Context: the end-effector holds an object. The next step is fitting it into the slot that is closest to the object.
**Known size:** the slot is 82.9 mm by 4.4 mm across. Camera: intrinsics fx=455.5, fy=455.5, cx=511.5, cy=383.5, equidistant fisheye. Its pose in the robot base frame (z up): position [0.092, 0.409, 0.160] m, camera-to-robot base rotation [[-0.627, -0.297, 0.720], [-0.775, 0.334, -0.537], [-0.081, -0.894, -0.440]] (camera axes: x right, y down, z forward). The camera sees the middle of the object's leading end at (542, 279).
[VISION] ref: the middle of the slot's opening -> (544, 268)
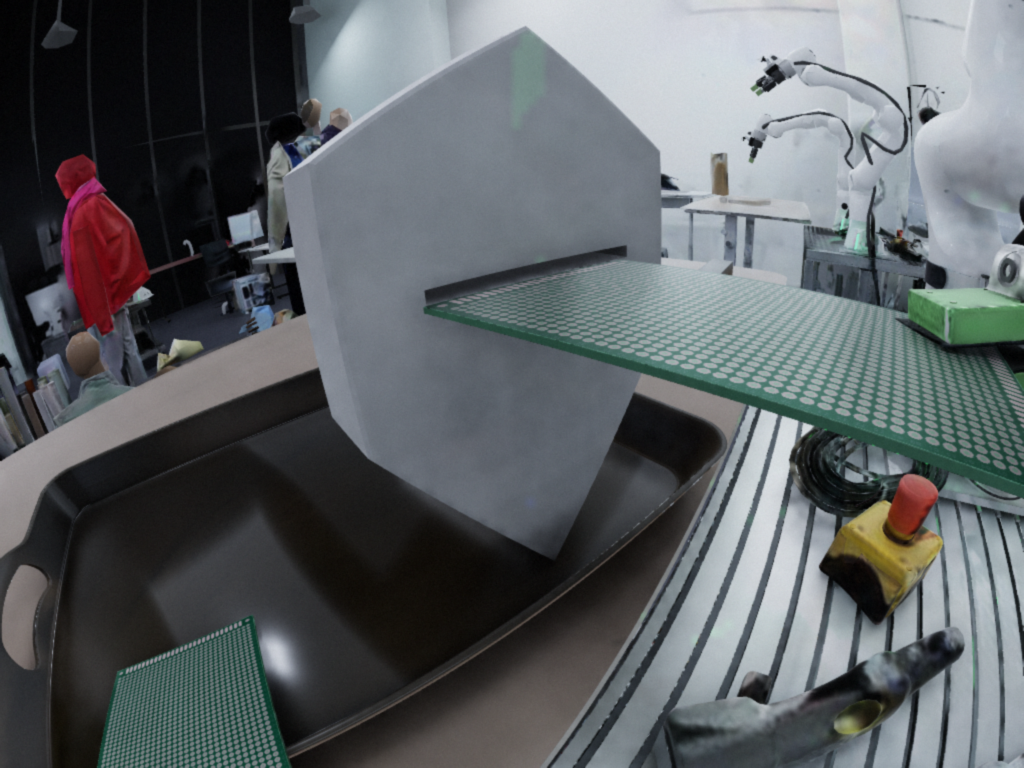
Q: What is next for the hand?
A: Tilt the object's rear end 2° toward the bottom of the picture and 5° to the near side, pivoting on its leading end. Roll it 2° counterclockwise, as seen from its rear end. Shift the object 3.1 mm toward the top of the picture and 8.3 mm to the far side. Then guide it straight in.
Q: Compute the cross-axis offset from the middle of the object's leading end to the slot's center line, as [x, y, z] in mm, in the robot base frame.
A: [0.0, -8.9, 0.4]
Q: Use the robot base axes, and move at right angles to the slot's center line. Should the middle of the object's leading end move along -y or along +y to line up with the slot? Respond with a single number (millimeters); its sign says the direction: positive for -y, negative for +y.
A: 8.9
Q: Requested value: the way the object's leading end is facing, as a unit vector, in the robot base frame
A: [1.00, 0.09, -0.01]
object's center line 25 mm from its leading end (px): (617, 290)
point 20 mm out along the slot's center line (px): (593, 277)
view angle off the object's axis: 48°
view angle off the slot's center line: 43°
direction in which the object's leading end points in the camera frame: [-0.69, -0.26, 0.67]
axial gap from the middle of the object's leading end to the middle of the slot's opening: 8.9 mm
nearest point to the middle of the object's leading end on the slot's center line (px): (565, 272)
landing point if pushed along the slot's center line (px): (522, 275)
